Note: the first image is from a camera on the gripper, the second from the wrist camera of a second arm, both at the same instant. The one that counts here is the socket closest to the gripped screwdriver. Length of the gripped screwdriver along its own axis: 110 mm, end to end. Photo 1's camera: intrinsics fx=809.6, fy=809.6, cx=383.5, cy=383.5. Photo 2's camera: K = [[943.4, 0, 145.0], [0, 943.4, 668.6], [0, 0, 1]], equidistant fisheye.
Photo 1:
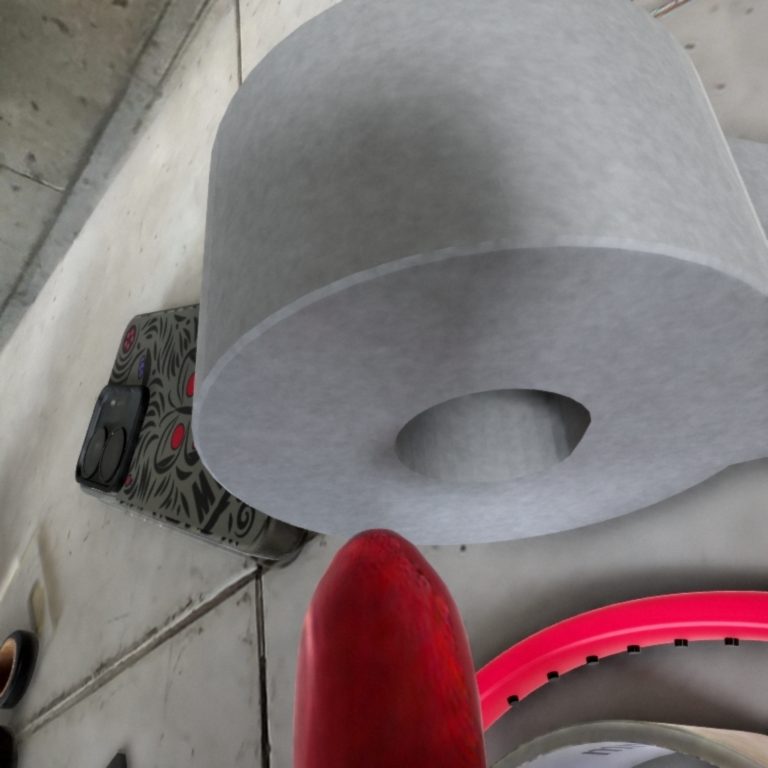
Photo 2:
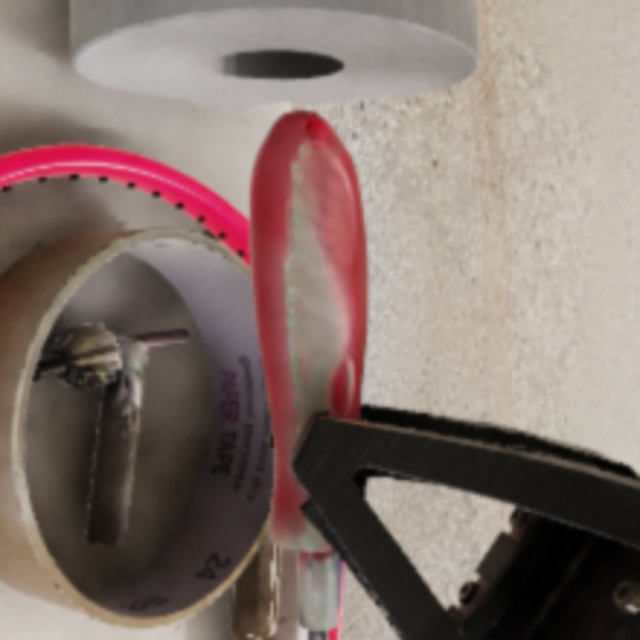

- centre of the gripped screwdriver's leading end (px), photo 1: (375, 536)
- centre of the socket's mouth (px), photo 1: (493, 440)
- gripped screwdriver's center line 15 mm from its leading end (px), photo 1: (384, 661)
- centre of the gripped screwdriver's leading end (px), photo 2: (299, 111)
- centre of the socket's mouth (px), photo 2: (276, 66)
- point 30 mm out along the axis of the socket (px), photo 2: (279, 214)
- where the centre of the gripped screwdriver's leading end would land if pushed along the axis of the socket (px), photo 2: (297, 46)
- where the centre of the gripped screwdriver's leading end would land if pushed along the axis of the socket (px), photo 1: (370, 446)

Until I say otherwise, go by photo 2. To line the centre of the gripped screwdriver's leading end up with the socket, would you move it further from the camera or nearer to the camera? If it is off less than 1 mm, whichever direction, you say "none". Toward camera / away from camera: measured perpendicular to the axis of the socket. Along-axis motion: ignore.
further

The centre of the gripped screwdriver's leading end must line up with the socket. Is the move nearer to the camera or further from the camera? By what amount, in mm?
15.6 mm further

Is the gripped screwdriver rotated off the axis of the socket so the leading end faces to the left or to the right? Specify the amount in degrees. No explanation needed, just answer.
3° left

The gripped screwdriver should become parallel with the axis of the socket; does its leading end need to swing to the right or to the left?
right

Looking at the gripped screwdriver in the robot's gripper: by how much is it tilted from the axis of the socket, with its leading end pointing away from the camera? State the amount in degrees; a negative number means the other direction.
-1

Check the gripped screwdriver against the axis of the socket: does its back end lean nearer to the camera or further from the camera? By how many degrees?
1° further
